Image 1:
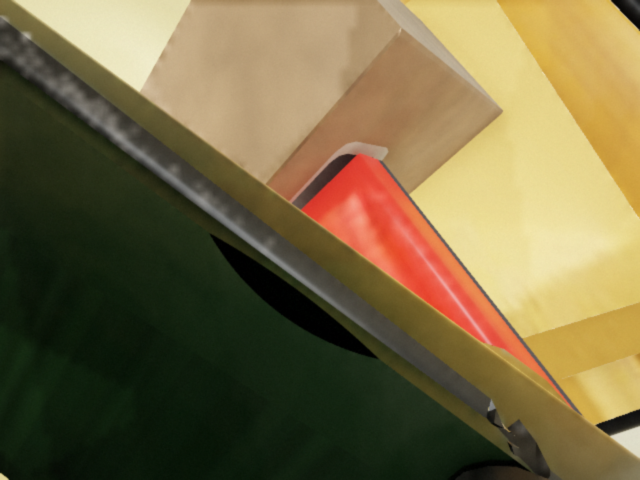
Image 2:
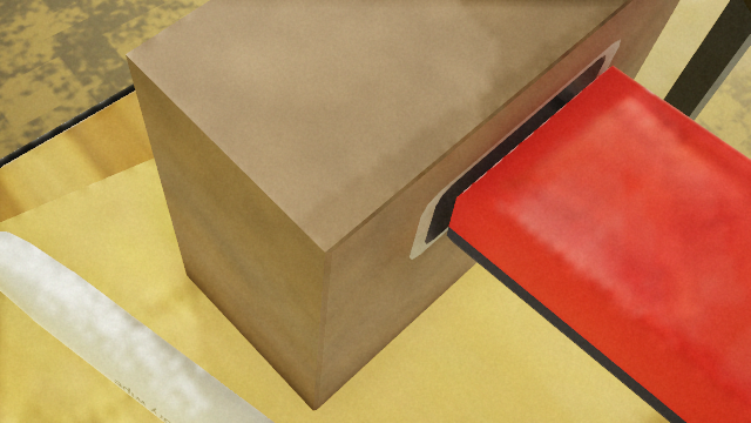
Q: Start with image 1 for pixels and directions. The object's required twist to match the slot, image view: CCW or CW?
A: CCW
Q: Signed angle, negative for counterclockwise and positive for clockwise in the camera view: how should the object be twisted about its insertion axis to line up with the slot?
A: -3°
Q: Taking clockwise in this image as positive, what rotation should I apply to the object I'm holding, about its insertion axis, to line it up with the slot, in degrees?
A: -3°
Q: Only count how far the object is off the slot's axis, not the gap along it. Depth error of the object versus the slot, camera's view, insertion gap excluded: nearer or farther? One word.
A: nearer
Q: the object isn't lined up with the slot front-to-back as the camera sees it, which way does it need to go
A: back, away from the camera
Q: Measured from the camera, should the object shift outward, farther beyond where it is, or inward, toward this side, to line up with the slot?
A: Outward
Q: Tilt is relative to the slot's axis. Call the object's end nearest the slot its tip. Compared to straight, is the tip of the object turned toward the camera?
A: No
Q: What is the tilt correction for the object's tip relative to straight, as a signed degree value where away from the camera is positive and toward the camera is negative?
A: -4°
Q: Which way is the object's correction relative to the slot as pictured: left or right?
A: Left
